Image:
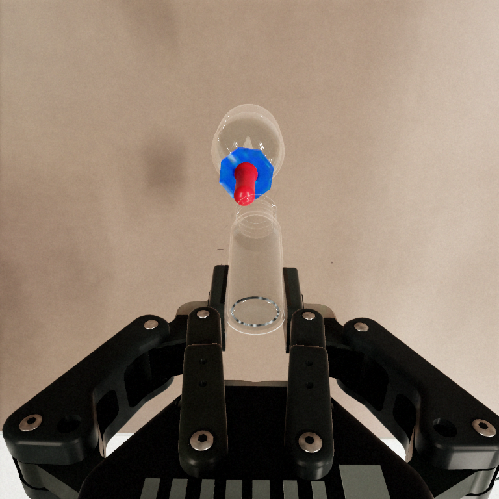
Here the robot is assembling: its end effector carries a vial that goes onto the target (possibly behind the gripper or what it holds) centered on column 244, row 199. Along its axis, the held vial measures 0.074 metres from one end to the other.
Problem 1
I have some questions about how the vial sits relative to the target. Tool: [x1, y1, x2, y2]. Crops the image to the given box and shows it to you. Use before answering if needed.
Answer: [200, 170, 300, 270]
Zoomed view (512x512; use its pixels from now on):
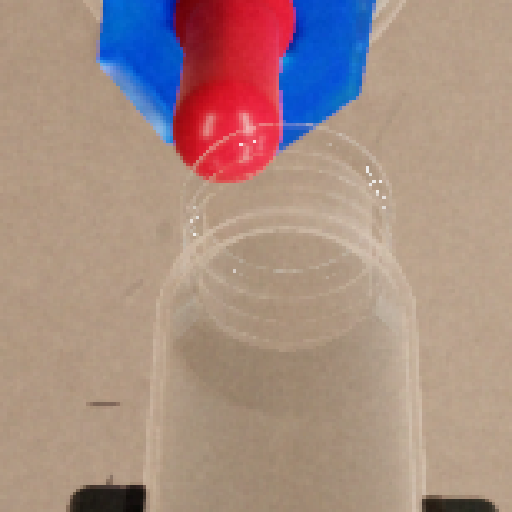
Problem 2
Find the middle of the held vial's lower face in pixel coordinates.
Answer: (287, 203)
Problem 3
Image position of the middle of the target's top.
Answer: (225, 147)
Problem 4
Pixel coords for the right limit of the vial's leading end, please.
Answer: (393, 206)
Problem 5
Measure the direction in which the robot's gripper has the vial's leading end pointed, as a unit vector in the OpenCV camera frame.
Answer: [0.02, -0.70, 0.71]
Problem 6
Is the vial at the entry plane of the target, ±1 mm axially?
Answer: no
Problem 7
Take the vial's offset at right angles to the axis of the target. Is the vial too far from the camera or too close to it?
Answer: Too far from the camera, by 1.6 mm.
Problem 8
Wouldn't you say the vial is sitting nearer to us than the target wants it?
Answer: No
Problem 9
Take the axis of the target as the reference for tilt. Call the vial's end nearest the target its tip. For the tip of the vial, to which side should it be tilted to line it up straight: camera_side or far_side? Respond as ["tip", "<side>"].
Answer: ["tip", "far_side"]
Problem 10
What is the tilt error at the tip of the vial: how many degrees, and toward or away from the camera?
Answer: 14° toward the camera
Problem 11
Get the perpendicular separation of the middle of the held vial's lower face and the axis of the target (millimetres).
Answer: 7.3
